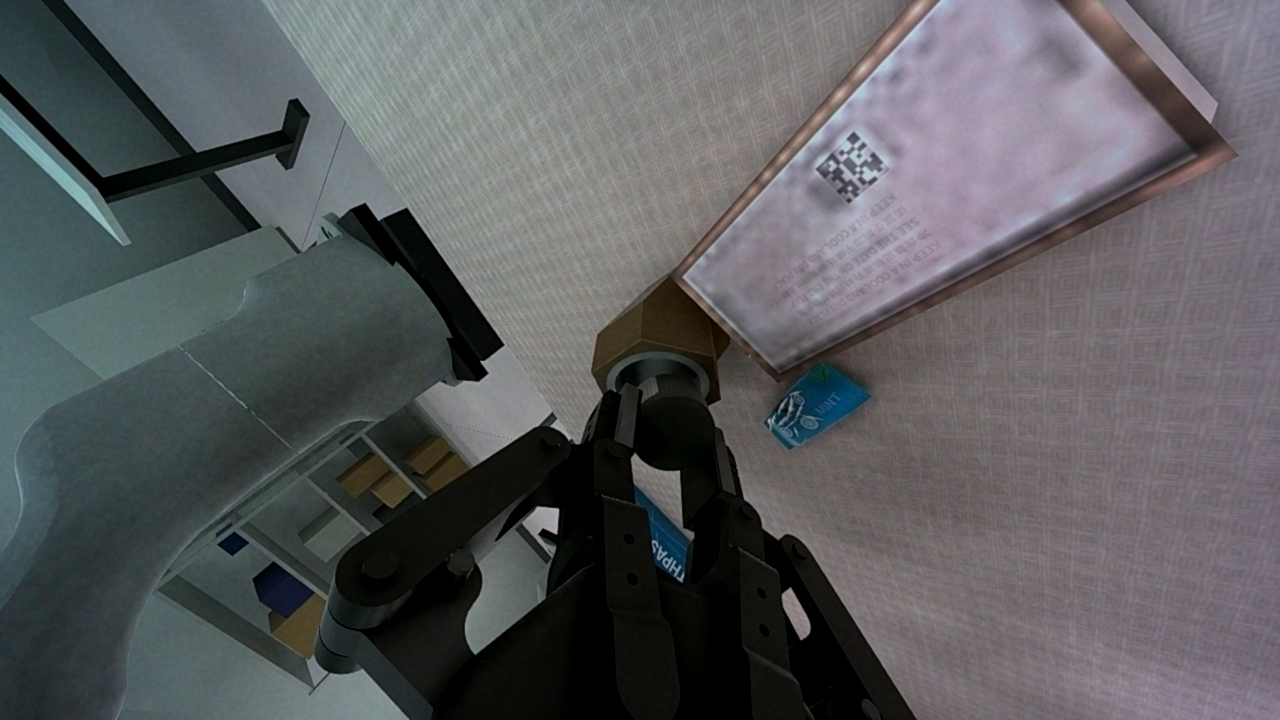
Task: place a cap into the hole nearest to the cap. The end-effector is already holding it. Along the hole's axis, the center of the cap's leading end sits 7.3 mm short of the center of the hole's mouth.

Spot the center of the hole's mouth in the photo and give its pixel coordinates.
(657, 387)
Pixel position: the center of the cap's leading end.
(666, 407)
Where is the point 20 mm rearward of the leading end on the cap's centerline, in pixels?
(672, 431)
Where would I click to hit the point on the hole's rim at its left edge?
(614, 386)
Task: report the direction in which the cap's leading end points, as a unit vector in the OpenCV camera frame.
[-0.04, -0.32, 0.95]
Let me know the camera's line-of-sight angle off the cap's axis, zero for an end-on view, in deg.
26 degrees
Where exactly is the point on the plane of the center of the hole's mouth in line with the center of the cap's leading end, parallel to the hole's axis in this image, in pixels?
(667, 393)
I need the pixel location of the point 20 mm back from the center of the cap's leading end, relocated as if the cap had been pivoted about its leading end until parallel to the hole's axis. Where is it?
(666, 451)
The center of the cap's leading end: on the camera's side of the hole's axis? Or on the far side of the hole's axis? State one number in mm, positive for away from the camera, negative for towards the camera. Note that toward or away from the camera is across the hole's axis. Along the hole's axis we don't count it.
4.4
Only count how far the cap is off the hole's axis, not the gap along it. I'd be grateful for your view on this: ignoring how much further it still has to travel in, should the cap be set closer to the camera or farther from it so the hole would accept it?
closer
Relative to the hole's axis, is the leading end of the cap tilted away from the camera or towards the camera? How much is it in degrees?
Away, 29 degrees
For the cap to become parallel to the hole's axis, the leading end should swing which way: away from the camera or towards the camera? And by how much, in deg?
Towards, 29 degrees
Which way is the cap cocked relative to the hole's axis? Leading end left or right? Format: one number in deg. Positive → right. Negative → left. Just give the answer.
-5
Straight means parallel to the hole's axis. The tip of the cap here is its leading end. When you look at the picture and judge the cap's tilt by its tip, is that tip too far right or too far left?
The tip is too far left.
